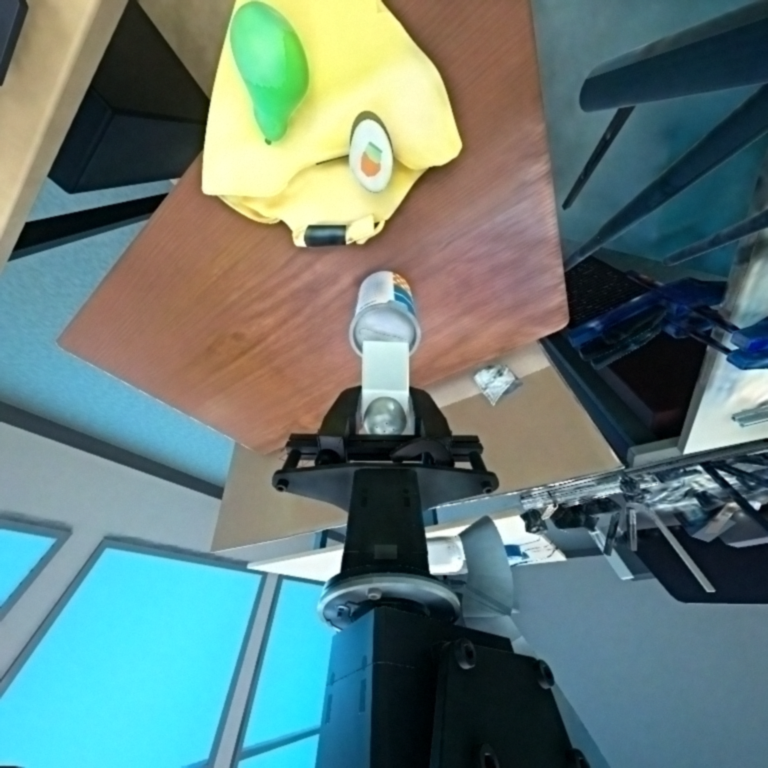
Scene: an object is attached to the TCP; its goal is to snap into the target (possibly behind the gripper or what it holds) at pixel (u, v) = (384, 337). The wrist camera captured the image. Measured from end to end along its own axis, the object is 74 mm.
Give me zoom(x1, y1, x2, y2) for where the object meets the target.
zoom(230, 200, 500, 470)
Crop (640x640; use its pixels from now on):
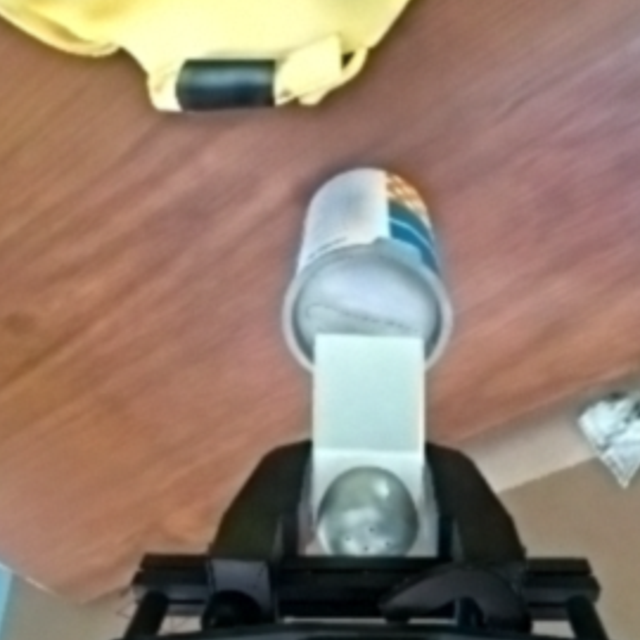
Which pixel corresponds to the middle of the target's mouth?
(366, 326)
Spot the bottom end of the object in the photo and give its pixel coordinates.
(367, 382)
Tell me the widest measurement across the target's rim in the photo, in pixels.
150 px
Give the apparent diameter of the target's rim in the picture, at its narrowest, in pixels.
127 px
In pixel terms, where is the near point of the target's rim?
(367, 256)
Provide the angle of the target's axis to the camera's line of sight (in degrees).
34 deg
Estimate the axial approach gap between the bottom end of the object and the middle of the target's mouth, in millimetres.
38.3 mm
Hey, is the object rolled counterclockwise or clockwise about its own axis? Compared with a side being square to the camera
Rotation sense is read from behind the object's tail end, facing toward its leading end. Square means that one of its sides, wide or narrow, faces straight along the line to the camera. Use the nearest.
Clockwise
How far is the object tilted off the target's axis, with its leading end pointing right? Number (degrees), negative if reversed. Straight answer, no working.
0
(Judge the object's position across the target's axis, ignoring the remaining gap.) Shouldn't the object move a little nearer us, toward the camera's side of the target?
No
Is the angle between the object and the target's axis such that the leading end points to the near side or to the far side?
Far side
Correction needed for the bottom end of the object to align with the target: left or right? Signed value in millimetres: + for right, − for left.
-0.4
